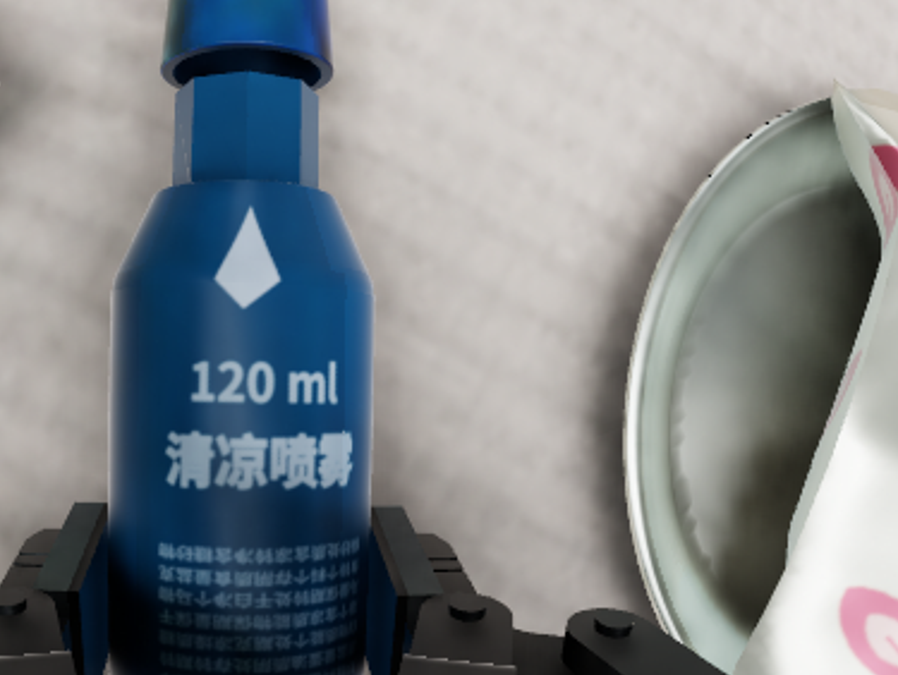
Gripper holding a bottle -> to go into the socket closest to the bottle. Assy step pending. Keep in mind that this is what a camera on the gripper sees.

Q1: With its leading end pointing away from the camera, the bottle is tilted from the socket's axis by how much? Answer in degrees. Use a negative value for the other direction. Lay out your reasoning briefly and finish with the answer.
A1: If it were straight, the bottle would be seen about 71° from end-on
It's seen about 72° from end-on
Its back end leans 72 - 71 = 1° away from the camera, so its leading end points toward the camera
Answer: -1
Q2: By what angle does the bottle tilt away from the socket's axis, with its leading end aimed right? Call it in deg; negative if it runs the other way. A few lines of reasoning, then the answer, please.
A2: Leading end at [247, 94]
50 mm back along its center line: [240, 397]
If it were straight, that would be at [243, 398]
The difference has a component of 2.4 px left
At about 6.28 px/mm, that's 2.4 / 6.28 = 0.4 mm
Its back end leans asin(0.4 / 50) = 0° that way
Answer: 0
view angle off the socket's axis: 70°
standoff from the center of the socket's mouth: 4.1 mm
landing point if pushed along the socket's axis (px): [247, 71]
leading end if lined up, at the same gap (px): [246, 97]
